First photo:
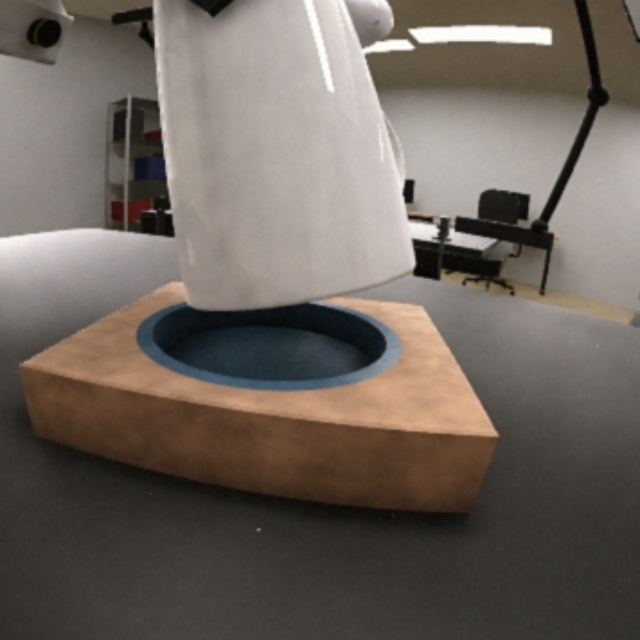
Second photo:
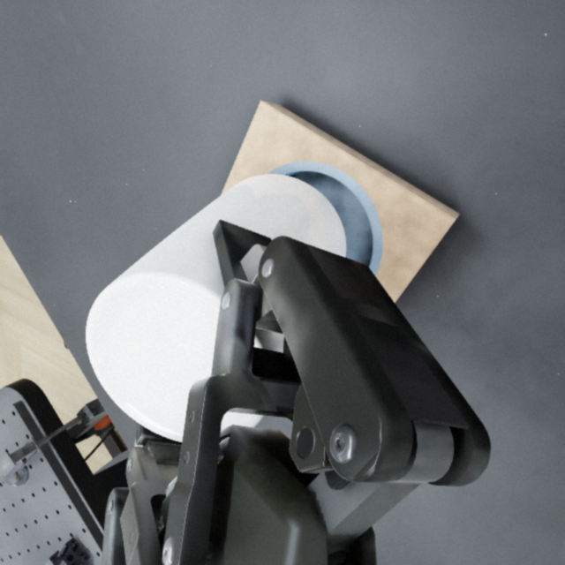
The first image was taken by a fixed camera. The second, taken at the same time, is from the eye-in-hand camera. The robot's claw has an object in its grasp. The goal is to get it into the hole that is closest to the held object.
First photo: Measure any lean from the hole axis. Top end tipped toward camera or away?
away
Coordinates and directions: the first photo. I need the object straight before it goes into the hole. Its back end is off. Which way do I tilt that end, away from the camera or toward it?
Toward the camera.
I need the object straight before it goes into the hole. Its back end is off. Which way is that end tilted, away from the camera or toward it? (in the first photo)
Away from the camera.
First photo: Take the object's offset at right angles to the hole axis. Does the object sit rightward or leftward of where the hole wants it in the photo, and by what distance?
Rightward, 10 mm
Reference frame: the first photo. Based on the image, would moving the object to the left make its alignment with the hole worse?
No
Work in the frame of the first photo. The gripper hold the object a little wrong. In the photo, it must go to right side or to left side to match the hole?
Left side
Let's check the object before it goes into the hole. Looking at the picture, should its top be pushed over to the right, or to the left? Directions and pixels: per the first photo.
Right
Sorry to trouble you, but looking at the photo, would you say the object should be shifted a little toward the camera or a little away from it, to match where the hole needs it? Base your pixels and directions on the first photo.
toward
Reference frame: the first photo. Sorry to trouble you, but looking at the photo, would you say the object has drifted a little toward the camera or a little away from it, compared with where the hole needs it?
away
